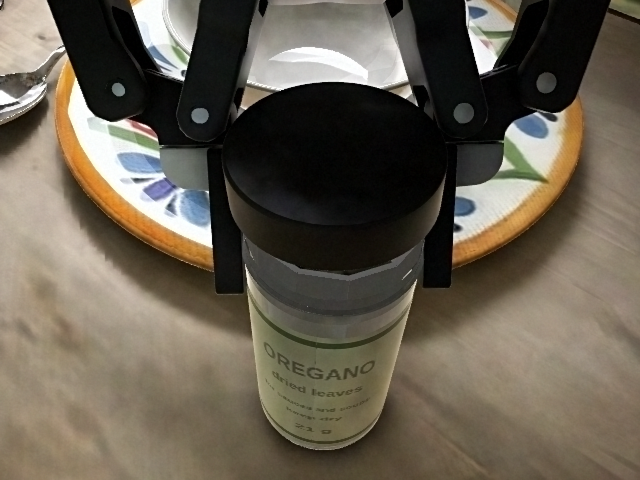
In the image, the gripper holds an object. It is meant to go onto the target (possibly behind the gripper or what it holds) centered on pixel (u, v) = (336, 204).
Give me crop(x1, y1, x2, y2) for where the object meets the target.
crop(200, 10, 550, 360)
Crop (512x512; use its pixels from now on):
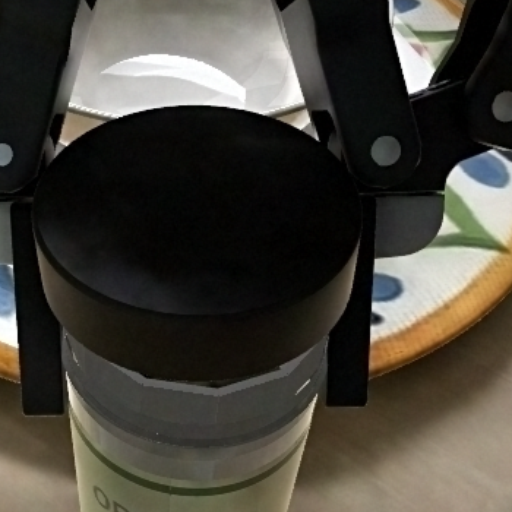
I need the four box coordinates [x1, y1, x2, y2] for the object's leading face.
[41, 165, 352, 383]
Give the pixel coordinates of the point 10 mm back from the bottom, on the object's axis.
(197, 216)
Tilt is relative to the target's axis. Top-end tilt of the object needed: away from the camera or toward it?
The top end needs tilting 2° toward the camera.
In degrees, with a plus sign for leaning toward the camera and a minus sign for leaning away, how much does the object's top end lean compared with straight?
-2°
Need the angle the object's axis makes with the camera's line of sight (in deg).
46°
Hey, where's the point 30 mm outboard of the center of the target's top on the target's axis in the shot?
(212, 138)
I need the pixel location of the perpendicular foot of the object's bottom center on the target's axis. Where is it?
(200, 273)
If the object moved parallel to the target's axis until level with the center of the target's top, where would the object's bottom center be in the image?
(195, 272)
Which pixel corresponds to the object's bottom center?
(196, 262)
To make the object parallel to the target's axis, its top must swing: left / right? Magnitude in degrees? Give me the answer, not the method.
right, 3°
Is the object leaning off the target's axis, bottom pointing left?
no
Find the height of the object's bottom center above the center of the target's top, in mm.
2.5 mm
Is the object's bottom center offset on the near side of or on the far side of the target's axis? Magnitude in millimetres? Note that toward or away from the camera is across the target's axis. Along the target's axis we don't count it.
far side, 2.4 mm
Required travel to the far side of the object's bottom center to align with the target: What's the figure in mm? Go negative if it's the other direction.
-2.4
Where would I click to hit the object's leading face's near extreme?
(185, 384)
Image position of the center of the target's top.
(199, 283)
